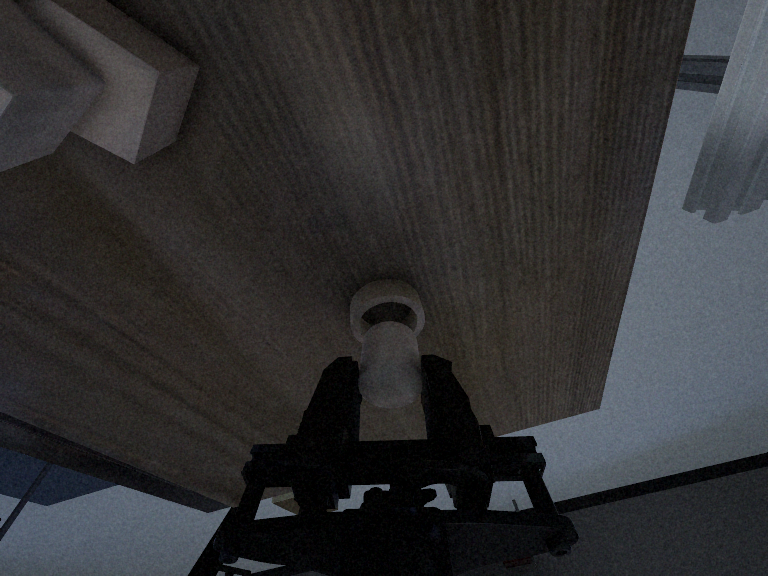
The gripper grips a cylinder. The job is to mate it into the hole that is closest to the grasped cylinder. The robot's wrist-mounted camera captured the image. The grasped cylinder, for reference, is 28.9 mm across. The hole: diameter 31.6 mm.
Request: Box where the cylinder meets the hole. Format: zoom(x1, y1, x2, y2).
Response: zoom(330, 280, 480, 430)
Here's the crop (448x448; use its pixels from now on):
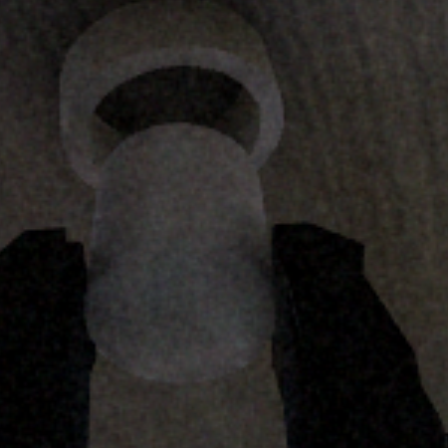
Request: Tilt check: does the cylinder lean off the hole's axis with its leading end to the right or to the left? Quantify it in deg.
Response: 5° right
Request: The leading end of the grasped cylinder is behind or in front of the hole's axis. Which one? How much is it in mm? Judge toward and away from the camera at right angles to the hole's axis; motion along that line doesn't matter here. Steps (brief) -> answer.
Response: Leading end at (178, 191), hole at (174, 133)
Gap along the axis ≈ 9.7 mm
Pushed straight in, it lands at (172, 151)
Its miss has a component of 17.0 px away from the viewer
Scale that way ≈ 3.76 px/mm
Offset = 17.0 / 3.76 = 4.5 mm
Final answer: 4.5 mm behind
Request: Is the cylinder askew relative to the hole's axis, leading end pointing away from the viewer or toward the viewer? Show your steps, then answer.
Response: If it were straight, the cylinder would be seen about 50° from end-on
It's seen about 37° from end-on
Its tail end leans 50 - 37 = 13° toward the viewer, so its leading end points away from the viewer
Final answer: Away
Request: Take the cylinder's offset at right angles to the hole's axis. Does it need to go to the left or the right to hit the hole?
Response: right
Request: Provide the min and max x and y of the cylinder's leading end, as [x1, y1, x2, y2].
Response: [97, 122, 260, 254]
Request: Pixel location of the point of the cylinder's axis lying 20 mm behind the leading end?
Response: (180, 269)
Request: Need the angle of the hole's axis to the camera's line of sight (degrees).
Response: 46
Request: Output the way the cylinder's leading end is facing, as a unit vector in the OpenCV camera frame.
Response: [0.01, -0.45, 0.89]
